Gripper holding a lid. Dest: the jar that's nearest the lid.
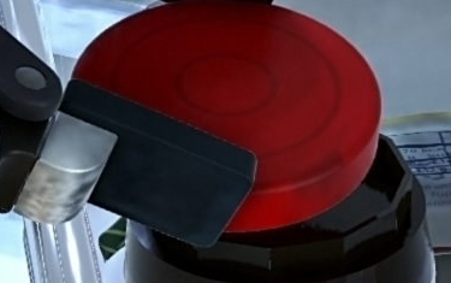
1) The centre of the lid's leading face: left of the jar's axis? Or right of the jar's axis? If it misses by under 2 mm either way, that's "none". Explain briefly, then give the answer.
Leading end at (223,125), jar at (275,172)
Gap along the axis ≈ 11.7 mm
Pushed straight on, it lands at (226,173)
Its miss has a component of 49.4 px left
Scale that way ≈ 4.71 px/mm
Offset = 49.4 / 4.71 = 10.5 mm
=> Left
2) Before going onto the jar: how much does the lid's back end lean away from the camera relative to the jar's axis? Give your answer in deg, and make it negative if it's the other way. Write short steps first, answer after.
If it were straight, the lid would be seen about 61° from end-on
It's seen about 50° from end-on
Its back end leans 61 - 50 = 11° toward the camera, so its leading end points away from the camera
=> -11
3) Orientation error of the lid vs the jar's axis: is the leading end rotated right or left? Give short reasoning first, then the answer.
Leading end at (223,125)
10 mm back along its center line: (226,88)
If it were straight, that would be at (221,83)
The difference has a component of 4.4 px right
At about 4.91 px/mm, that's 4.4 / 4.91 = 0.9 mm
Its back end leans asin(0.9 / 10) = 5° that way, so its leading end points left
=> Left
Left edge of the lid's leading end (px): (68,121)
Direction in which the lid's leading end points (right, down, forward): [-0.06, 0.74, 0.67]
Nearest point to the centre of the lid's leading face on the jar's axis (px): (274,123)
